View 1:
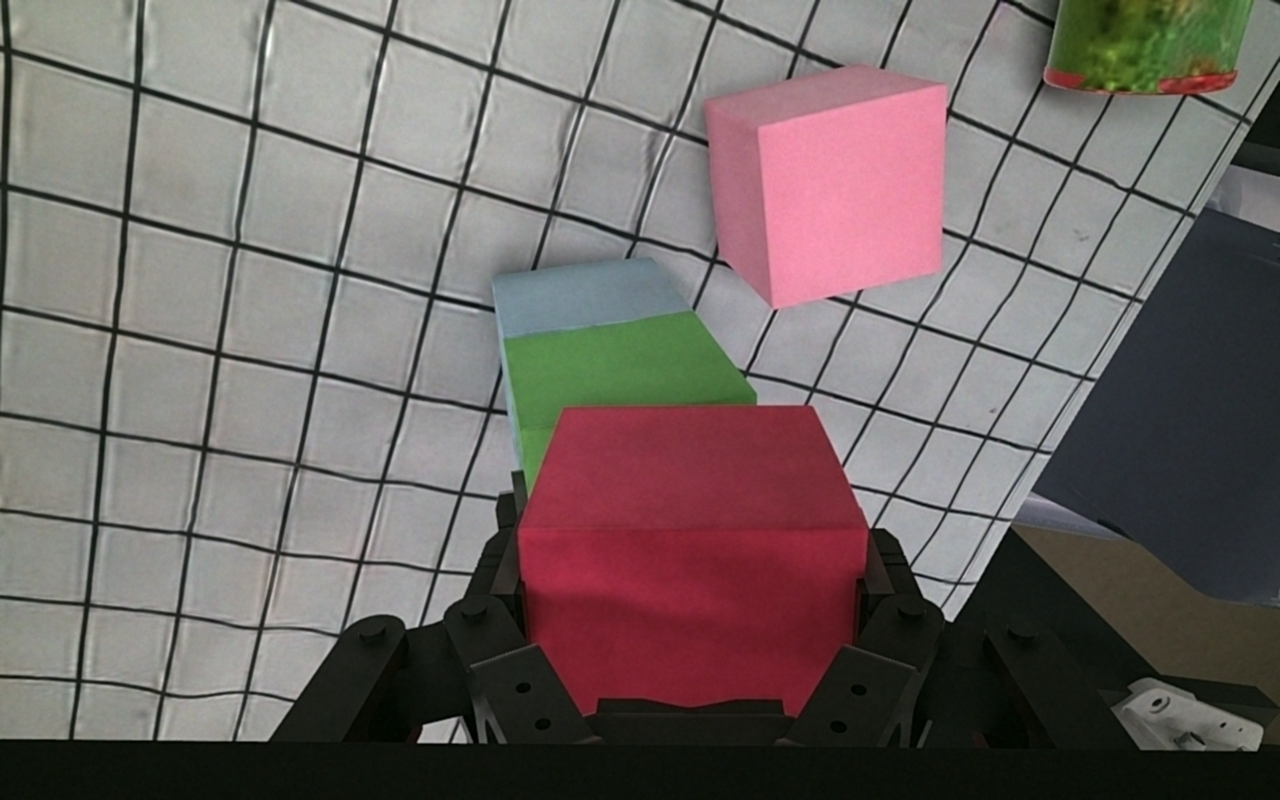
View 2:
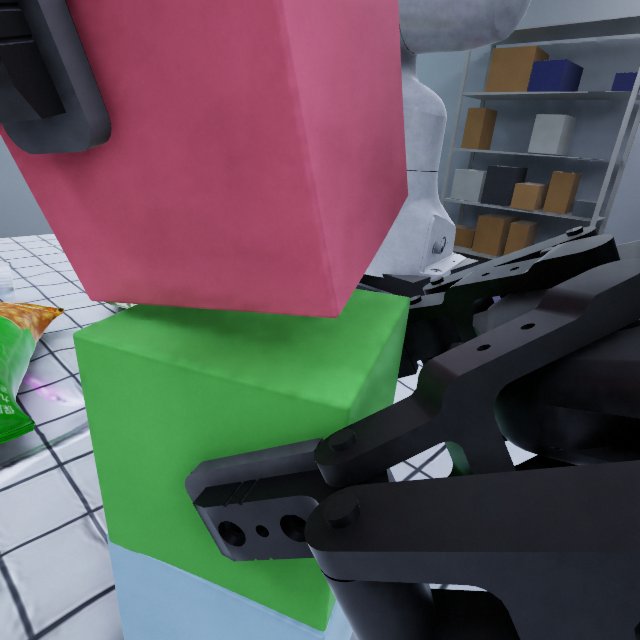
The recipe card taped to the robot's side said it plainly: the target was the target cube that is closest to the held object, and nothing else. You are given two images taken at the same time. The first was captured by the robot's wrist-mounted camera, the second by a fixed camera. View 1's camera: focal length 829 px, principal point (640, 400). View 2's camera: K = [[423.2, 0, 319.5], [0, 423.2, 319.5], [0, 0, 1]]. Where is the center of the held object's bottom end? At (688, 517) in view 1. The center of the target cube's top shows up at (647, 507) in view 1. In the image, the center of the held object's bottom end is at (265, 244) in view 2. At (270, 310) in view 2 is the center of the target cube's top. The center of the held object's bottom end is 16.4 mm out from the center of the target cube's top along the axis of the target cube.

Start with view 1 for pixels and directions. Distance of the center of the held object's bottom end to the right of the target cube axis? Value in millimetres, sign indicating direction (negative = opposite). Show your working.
Leading end at (688, 517), target cube at (647, 507)
Gap along the axis ≈ 16.4 mm
Pushed straight on, it lands at (674, 486)
Its miss has a component of 32.3 px right
Scale that way ≈ 3.2 px/mm
Offset = 32.3 / 3.2 = 10.1 mm
Answer: 10.1
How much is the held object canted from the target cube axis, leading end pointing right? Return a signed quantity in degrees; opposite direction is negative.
12
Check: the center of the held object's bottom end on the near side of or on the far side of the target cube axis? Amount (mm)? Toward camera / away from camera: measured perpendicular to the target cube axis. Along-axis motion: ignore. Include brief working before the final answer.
View 1: leading end at (688, 517), target cube at (647, 507)
View 2: leading end at (265, 244), target cube at (270, 310)
Let g be the gap along the axis, d the offset away from view 1's camera, and s the offset to the right in view 1
s ≈ 10.1 mm
In view 1 it looks 7.1 mm out along the axis: 0.61 g + 0.79 d - 0.02 s = 7.1
In view 2 it looks 19.1 mm out along the axis: 0.93 g - 0.06 d + 0.37 s = 19.1
Solving: g = 16.3 mm, d = -3.3 mm
Answer: 3.3 mm to the near side
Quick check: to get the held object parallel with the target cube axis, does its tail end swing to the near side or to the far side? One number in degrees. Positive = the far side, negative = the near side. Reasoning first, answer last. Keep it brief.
Leading end at (688, 517)
50 mm back along its center line: (688, 615)
If it were straight, that would be at (743, 637)
The difference has a component of 34.1 px to the near side
At about 2.97 px/mm, that's 34.1 / 2.97 = 11.5 mm
Its tail end leans asin(11.5 / 50) = 13° that way, so its leading end points to the far side
Answer: 13
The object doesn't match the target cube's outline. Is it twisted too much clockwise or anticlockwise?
clockwise
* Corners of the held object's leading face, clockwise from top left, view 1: (562, 405), (813, 402), (804, 620), (576, 619)
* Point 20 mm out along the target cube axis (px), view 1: (663, 546)
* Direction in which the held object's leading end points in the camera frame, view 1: [0.05, -0.34, 0.94]
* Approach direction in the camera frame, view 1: [-0.22, -0.46, 0.86]
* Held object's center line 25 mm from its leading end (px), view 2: (242, 157)
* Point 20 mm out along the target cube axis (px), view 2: (271, 241)
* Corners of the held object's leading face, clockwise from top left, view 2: (90, 302), (229, 205), (411, 196), (337, 322)
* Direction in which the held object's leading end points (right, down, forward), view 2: [0.18, 0.82, 0.54]
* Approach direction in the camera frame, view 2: [-0.07, 0.92, 0.39]
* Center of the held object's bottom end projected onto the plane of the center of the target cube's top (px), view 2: (264, 297)
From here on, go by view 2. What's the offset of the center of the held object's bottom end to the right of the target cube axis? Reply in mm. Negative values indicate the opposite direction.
-1.6
